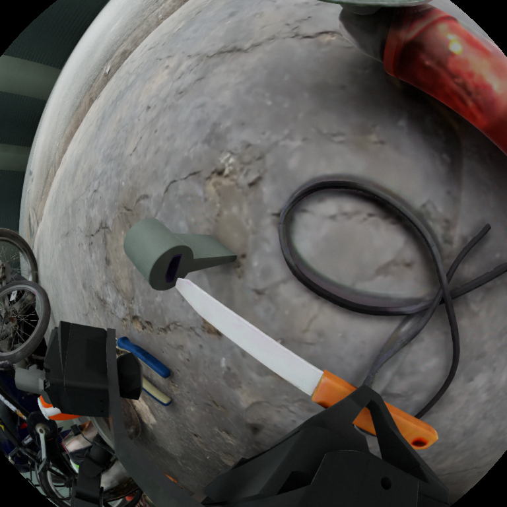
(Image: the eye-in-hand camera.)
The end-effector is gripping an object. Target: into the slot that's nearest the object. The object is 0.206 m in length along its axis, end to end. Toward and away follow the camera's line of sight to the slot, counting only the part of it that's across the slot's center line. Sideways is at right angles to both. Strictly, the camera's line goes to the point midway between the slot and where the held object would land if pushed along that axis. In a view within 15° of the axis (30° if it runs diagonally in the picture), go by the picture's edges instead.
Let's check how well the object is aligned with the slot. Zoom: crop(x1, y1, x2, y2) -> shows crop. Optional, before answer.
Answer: crop(140, 230, 240, 330)
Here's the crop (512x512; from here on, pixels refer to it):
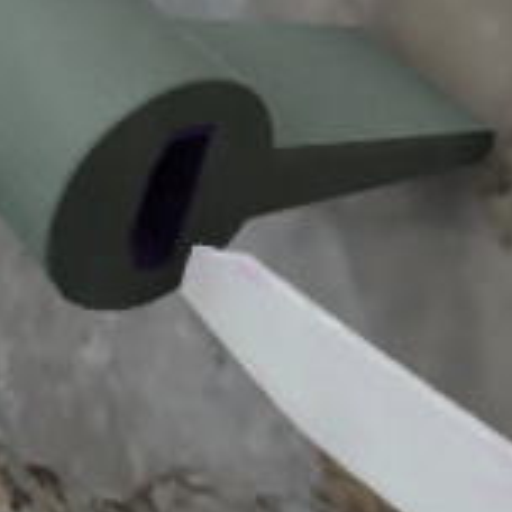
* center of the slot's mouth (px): (166,201)
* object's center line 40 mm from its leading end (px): (439,471)
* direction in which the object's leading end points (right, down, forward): [-0.81, -0.52, 0.29]
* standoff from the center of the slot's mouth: 8.7 mm
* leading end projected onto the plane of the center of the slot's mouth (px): (147,225)
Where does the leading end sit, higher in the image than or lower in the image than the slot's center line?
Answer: lower
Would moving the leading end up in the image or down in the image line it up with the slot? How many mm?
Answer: up, 3.8 mm
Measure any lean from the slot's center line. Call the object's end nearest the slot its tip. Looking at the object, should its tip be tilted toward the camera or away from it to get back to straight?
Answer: away
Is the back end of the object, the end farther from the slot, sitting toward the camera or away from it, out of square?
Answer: Away from it
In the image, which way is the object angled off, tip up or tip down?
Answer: Tip down
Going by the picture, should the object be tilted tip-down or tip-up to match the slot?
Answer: tip-up
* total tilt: 6°
